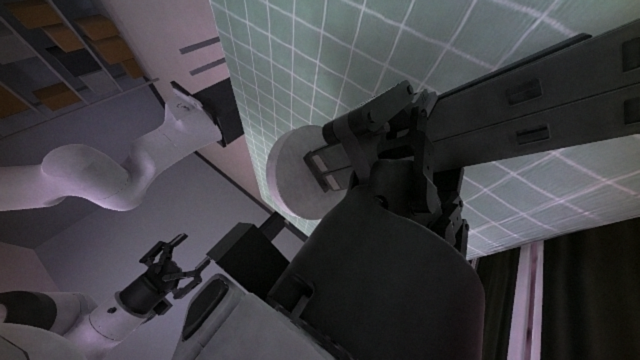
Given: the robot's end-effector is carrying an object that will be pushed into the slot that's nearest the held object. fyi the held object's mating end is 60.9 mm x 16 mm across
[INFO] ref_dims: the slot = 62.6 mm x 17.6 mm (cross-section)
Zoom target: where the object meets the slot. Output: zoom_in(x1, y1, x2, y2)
zoom_in(260, 40, 540, 320)
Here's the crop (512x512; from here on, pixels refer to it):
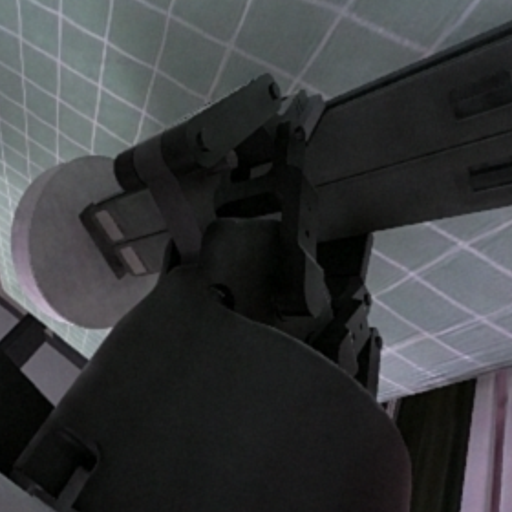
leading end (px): (114, 240)
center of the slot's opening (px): (106, 242)
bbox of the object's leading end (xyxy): [87, 202, 139, 277]
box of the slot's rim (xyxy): [77, 201, 132, 281]
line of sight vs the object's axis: 47°
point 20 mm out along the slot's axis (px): (124, 242)
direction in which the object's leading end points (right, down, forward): [-0.69, 0.18, 0.70]
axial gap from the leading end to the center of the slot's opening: 10.5 mm
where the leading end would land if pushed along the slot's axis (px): (105, 240)
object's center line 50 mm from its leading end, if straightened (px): (167, 238)
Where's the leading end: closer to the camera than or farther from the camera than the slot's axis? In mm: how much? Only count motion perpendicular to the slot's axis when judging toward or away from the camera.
closer, 0.6 mm
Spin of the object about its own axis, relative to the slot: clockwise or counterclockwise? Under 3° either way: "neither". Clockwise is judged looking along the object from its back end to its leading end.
neither
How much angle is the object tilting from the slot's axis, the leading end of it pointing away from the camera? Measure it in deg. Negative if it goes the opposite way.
-5
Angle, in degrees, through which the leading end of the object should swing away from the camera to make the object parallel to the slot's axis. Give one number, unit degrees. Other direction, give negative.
5
